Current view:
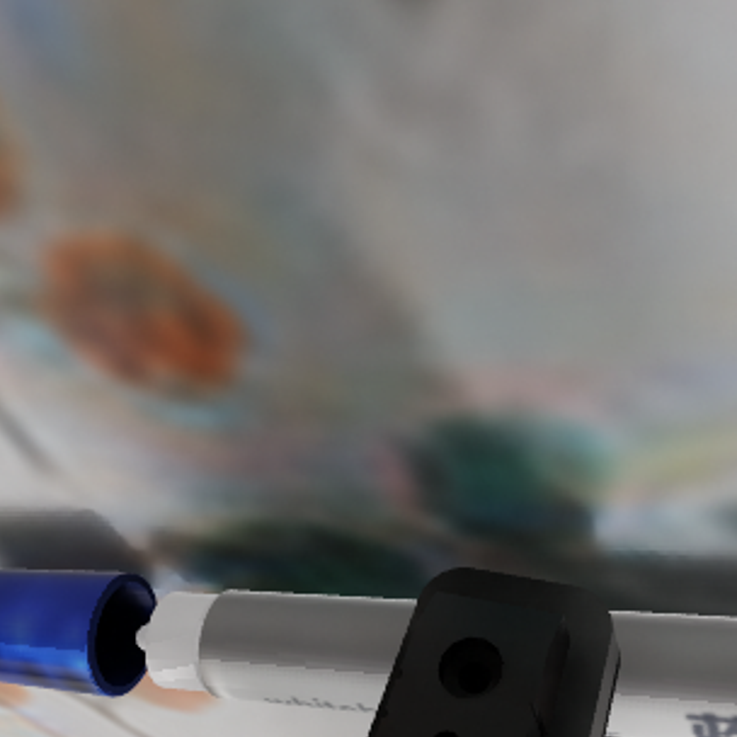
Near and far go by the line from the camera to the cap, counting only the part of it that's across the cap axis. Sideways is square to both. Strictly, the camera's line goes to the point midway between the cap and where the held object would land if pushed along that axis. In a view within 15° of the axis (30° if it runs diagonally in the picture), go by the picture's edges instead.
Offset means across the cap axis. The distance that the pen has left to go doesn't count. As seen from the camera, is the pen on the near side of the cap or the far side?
far
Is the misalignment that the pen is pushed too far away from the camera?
Yes
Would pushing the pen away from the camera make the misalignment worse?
Yes
